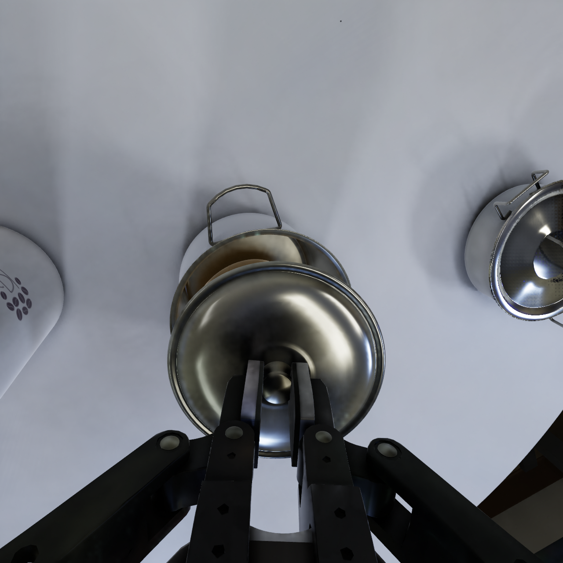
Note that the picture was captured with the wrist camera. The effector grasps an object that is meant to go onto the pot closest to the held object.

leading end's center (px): (276, 367)
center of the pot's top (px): (266, 321)
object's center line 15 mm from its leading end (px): (277, 385)
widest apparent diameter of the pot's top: 188 px
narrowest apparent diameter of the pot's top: 167 px
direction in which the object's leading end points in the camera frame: [-0.02, -0.27, 0.96]
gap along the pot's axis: 28.8 mm
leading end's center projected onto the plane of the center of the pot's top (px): (265, 336)
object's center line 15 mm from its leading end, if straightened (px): (284, 386)

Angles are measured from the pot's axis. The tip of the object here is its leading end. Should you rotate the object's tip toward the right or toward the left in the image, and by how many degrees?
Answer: Toward the left, 9.5°

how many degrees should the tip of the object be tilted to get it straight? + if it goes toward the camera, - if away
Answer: +7.6°

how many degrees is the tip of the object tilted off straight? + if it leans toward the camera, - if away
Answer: -7.6°

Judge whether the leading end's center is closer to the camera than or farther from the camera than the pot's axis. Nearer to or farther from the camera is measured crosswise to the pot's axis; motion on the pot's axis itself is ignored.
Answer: farther

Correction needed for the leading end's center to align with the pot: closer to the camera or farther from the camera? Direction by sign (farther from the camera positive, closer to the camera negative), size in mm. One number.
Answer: -8.2
